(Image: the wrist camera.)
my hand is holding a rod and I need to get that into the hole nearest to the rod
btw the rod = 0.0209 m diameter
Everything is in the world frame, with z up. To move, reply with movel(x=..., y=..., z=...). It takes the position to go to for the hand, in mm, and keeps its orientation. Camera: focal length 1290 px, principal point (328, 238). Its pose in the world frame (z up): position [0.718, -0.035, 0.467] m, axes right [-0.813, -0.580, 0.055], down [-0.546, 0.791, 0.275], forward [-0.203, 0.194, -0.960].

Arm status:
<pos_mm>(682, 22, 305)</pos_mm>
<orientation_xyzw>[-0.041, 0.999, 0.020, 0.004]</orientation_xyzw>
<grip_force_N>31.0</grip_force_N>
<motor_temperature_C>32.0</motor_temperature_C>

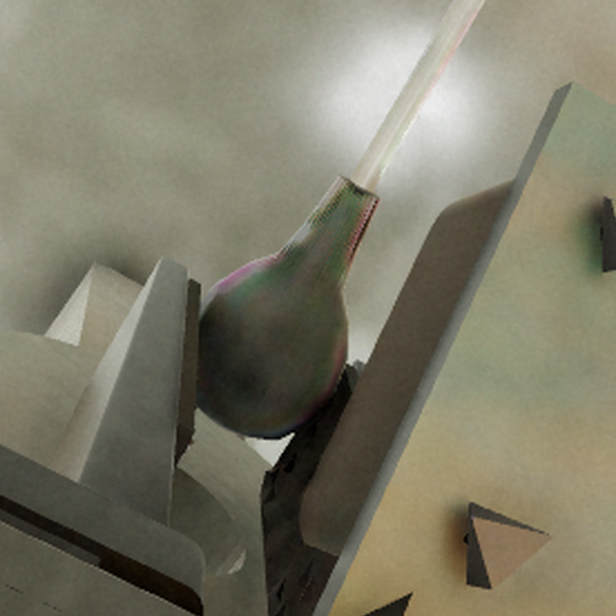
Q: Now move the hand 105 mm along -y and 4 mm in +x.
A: movel(x=686, y=-83, z=305)
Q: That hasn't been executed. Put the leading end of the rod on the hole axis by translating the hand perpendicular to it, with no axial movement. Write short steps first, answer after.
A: Now at (682, 22, 305)
Move by (0, 0, 2)
x: 682 + 0 = 682
y: 22 + 0 = 22
z: 305 + 2 = 307
So: movel(x=682, y=22, z=307)
